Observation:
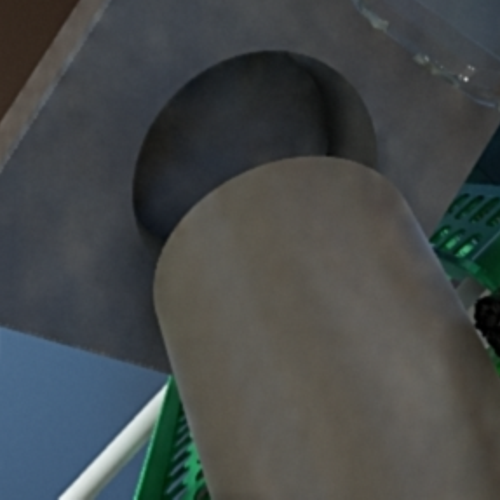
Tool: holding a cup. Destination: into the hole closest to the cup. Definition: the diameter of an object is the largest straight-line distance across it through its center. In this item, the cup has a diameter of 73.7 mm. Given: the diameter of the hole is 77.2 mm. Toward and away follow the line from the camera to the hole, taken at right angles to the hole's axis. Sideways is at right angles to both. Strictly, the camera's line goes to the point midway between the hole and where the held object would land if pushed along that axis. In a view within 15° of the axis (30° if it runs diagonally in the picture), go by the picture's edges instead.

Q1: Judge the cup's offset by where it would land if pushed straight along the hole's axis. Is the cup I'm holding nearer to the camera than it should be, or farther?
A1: It's farther than it should be.

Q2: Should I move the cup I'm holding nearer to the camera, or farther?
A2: I should move it nearer.

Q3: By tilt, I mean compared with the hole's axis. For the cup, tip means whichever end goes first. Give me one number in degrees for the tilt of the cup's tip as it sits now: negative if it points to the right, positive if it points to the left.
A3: -13°

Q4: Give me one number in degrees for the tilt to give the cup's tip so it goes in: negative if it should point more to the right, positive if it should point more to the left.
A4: +13°

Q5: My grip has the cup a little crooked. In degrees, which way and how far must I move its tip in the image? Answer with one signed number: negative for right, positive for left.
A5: 13°

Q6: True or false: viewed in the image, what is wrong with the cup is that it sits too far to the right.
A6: False

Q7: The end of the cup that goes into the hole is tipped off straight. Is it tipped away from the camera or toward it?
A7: toward

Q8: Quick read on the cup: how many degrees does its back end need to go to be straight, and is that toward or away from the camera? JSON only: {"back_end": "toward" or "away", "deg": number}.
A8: {"back_end": "toward", "deg": 3}

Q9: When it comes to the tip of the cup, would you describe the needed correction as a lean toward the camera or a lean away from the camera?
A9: Away
